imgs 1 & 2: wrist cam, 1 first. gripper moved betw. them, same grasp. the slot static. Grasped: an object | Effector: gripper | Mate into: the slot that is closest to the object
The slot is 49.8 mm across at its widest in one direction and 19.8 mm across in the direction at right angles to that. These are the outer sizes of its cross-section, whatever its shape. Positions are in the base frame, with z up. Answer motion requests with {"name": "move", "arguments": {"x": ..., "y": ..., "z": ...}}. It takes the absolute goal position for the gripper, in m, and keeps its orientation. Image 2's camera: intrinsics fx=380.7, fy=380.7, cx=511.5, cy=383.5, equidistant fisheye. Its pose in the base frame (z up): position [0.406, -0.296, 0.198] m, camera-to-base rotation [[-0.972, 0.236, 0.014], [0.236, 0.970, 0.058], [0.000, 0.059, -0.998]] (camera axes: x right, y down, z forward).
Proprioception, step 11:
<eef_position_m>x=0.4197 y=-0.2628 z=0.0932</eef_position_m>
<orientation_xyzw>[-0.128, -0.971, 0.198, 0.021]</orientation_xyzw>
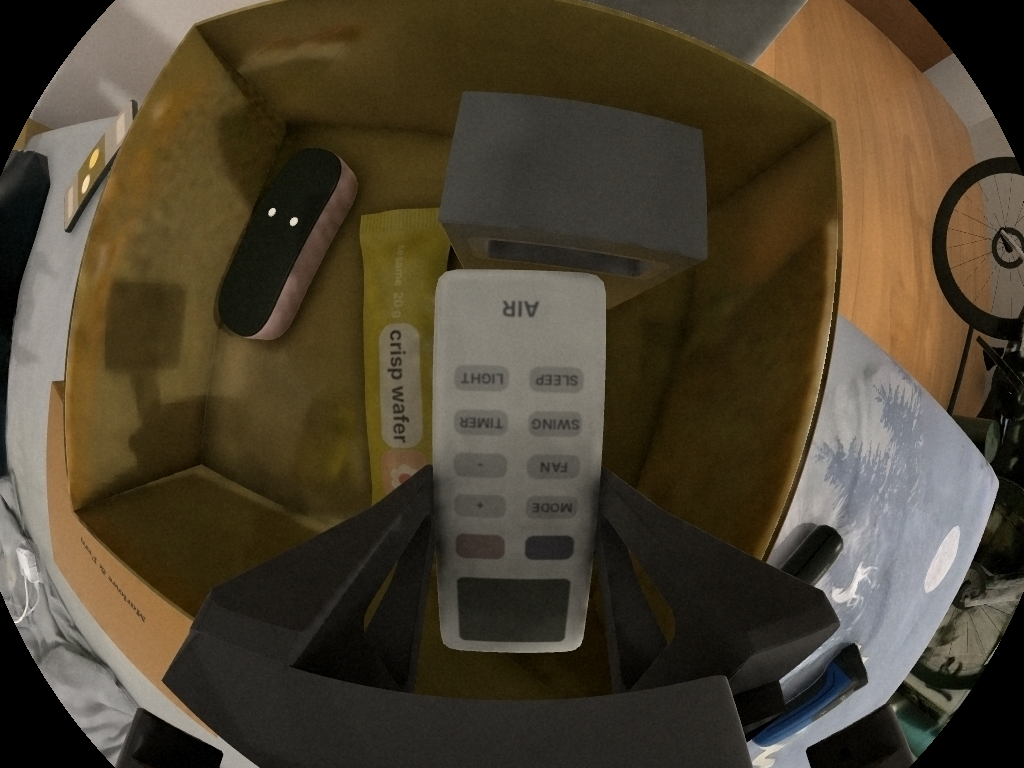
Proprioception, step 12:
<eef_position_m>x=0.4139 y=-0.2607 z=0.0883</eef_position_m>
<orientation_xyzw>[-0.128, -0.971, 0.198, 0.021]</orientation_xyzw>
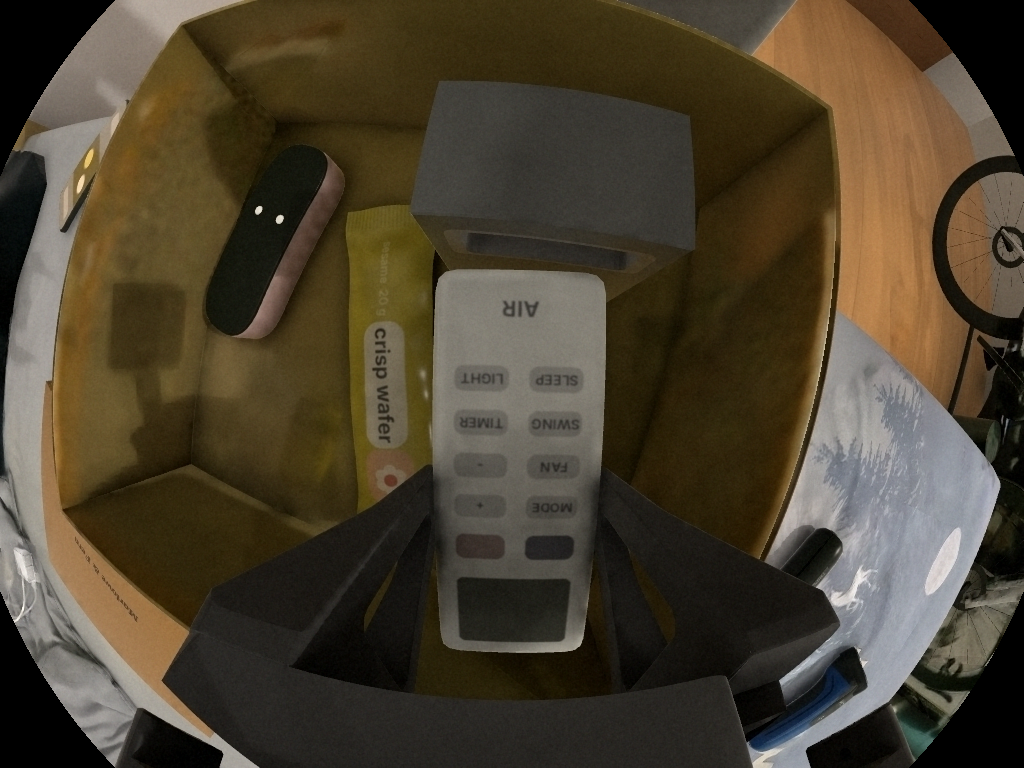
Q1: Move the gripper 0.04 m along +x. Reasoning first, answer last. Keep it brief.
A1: Now at x=0.4139 y=-0.2607 z=0.0883
Move by x=0.0400 y=0.0000 z=0.0000
x: 0.4139 + 0.0400 = 0.4539
y: -0.2607 + 0.0000 = -0.2607
z: 0.0883 + 0.0000 = 0.0883
Answer: {"name": "move", "arguments": {"x": 0.4539, "y": -0.2607, "z": 0.0883}}

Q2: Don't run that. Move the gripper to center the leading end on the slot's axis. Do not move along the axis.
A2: {"name": "move", "arguments": {"x": 0.4071, "y": -0.2582, "z": 0.0900}}

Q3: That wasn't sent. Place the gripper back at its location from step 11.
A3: {"name": "move", "arguments": {"x": 0.4197, "y": -0.2628, "z": 0.0932}}
